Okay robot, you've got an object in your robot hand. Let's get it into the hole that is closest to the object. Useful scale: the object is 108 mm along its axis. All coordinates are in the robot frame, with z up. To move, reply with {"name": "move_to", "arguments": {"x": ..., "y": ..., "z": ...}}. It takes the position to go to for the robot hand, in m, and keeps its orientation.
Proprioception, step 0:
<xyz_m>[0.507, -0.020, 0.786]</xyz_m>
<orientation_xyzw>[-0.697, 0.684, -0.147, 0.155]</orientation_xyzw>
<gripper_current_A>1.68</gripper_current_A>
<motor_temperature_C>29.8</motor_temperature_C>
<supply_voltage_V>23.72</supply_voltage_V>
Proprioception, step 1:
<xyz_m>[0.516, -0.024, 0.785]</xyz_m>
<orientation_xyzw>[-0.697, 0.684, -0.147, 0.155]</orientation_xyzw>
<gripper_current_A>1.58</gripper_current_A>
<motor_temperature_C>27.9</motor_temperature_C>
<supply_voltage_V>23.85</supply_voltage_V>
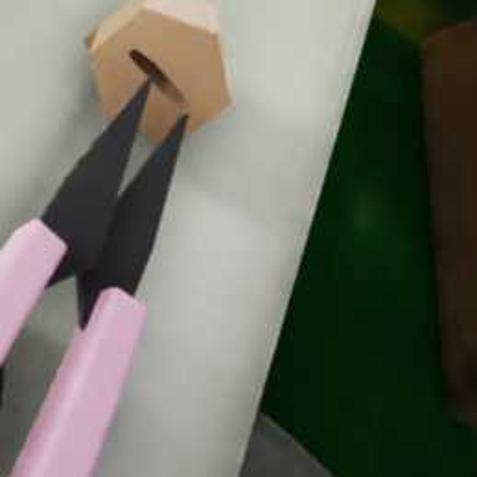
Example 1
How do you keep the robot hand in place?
{"name": "move_to", "arguments": {"x": 0.516, "y": -0.024, "z": 0.785}}
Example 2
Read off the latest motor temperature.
27.9 C
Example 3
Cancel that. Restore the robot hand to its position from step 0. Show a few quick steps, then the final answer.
Now at [0.516, -0.024, 0.785]
Move by [-0.009, 0.004, 0.001]
x: 0.516 - 0.009 = 0.507
y: -0.024 + 0.004 = -0.020
z: 0.785 + 0.001 = 0.786
=> {"name": "move_to", "arguments": {"x": 0.507, "y": -0.020, "z": 0.786}}
